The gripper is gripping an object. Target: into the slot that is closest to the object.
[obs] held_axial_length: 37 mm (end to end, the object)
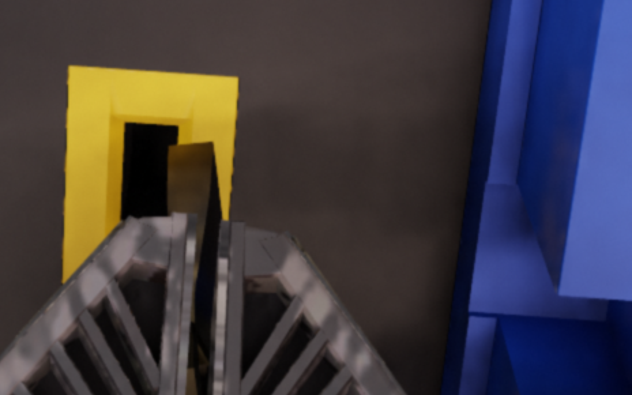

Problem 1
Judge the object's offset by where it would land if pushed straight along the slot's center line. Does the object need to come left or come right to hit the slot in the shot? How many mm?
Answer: Left, 5.2 mm
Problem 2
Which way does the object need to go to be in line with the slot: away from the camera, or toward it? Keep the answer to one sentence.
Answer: It needs to go away from the camera.
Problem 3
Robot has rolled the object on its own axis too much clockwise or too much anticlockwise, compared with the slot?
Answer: anticlockwise
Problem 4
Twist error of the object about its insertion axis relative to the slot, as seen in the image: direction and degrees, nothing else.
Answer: counterclockwise 10°
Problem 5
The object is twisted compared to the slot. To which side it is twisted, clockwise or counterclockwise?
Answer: Counterclockwise
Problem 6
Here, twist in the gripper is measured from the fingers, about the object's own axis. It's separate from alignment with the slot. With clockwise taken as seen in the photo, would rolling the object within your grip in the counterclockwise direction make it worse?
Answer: Yes
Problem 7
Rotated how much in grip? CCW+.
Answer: +10°
